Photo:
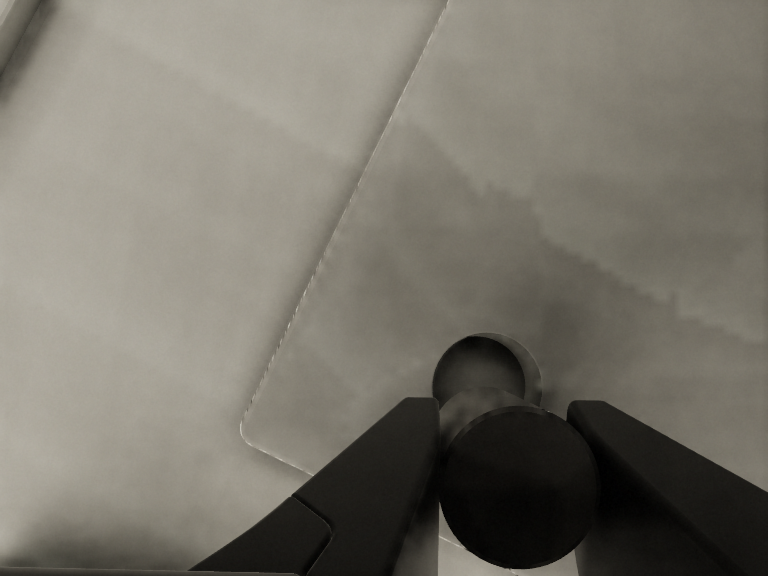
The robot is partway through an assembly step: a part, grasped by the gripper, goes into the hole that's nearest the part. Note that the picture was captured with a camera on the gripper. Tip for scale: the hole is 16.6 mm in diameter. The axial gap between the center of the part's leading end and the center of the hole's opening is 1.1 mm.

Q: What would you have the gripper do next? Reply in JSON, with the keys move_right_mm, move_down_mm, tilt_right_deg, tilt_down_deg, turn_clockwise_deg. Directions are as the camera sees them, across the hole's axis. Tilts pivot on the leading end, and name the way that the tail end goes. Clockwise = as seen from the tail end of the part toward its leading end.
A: {"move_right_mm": 0.8, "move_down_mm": -7.8, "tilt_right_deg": 4, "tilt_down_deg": -1, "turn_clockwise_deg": 0}
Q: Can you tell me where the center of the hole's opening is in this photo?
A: [487, 387]
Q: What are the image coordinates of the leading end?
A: [484, 439]
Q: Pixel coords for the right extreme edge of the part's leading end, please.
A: [536, 439]
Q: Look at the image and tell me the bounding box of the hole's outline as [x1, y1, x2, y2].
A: [433, 333, 541, 442]
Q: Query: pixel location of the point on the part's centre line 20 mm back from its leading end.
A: [495, 454]
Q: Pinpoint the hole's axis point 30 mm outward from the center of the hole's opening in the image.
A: [522, 393]
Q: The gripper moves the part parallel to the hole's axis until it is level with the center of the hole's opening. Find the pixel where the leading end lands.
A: [483, 438]
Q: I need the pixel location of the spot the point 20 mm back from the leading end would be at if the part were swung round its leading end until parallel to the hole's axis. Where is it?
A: [505, 451]
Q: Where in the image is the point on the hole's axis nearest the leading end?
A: [488, 387]
